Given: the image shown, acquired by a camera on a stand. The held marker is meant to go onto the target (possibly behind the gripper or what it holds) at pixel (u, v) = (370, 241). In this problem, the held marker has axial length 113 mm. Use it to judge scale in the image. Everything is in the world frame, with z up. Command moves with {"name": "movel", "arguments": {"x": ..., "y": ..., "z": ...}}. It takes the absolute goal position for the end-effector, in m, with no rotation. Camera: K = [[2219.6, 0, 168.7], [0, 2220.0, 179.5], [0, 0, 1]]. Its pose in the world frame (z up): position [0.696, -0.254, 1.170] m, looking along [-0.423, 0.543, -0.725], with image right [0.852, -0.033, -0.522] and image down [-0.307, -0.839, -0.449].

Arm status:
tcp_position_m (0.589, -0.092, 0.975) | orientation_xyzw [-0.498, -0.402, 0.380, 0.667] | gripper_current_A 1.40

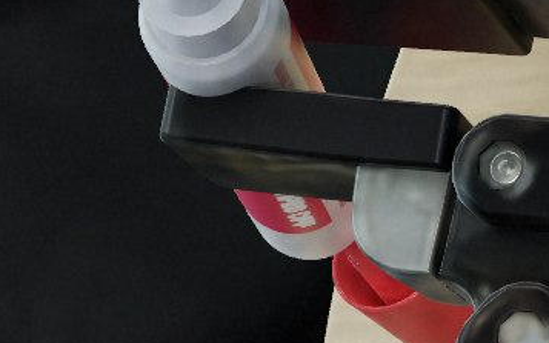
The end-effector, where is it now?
(0.589, -0.092, 0.975)

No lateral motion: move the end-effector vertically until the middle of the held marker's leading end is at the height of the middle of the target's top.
{"name": "movel", "arguments": {"x": 0.589, "y": -0.092, "z": 0.969}}

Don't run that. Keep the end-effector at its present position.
{"name": "movel", "arguments": {"x": 0.589, "y": -0.092, "z": 0.975}}
